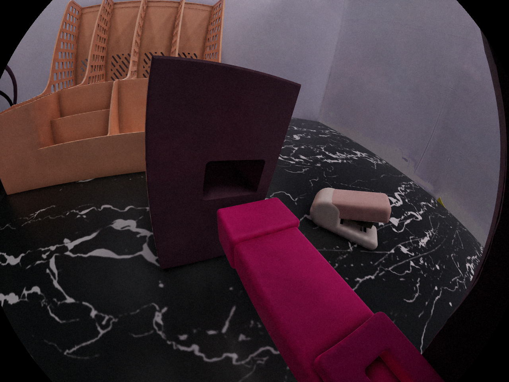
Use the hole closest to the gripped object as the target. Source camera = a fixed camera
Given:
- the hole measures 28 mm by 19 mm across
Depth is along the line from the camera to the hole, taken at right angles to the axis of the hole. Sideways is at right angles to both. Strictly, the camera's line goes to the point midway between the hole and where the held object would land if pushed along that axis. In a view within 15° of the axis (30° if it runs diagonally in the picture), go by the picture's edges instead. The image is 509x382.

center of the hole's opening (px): (234, 179)
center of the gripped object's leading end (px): (247, 217)
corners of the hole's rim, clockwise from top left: (206, 161), (266, 159), (256, 193), (201, 200)
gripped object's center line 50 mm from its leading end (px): (330, 338)
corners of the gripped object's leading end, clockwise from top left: (215, 207), (277, 195), (273, 225), (218, 239)
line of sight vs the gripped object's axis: 44°
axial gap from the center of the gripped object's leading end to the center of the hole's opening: 19 mm
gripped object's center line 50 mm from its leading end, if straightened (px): (335, 333)
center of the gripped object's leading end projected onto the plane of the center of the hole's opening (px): (227, 189)
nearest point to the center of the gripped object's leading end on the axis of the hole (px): (256, 207)
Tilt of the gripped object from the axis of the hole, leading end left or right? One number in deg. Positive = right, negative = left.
1
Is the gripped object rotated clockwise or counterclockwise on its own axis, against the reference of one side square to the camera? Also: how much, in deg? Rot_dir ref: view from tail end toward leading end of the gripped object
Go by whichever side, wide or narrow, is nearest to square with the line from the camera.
clockwise, 27°
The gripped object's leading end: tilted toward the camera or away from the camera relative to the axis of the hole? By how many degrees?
away, 9°
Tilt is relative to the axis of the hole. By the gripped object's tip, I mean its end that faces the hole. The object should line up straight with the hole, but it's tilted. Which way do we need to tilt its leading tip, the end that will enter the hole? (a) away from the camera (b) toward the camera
b
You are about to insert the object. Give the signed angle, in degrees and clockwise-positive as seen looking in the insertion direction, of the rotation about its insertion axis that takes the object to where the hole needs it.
+9°
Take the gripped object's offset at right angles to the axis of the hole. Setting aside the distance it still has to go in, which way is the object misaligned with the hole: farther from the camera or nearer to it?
Farther
